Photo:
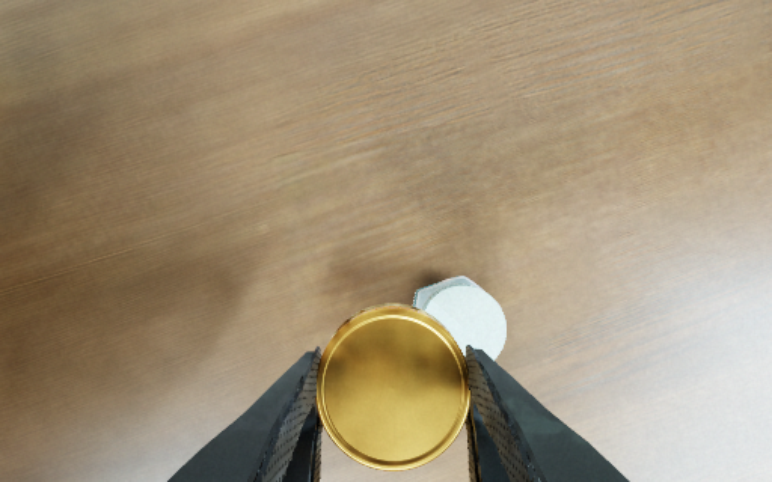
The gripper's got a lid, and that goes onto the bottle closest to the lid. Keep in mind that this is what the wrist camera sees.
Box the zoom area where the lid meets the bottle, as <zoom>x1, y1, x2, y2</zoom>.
<zoom>200, 112, 570, 482</zoom>
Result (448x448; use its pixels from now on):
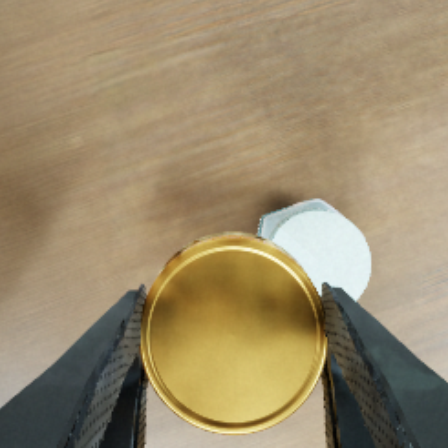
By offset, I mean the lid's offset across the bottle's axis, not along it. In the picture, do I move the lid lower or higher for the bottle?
Move it higher in the picture.
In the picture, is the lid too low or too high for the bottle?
It's too low in the picture.
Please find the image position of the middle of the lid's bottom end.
(232, 319)
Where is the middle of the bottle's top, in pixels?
(319, 261)
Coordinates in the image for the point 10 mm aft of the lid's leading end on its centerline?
(233, 332)
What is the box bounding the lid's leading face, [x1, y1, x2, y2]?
[145, 231, 320, 412]
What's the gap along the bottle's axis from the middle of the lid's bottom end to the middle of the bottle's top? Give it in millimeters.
Can't tell exactly from nearly end-on: probably 31 to 47 mm. A look from the side would help.
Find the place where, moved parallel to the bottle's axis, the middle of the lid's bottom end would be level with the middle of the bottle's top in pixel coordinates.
(233, 285)
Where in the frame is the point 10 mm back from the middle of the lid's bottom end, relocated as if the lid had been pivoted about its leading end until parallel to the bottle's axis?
(232, 332)
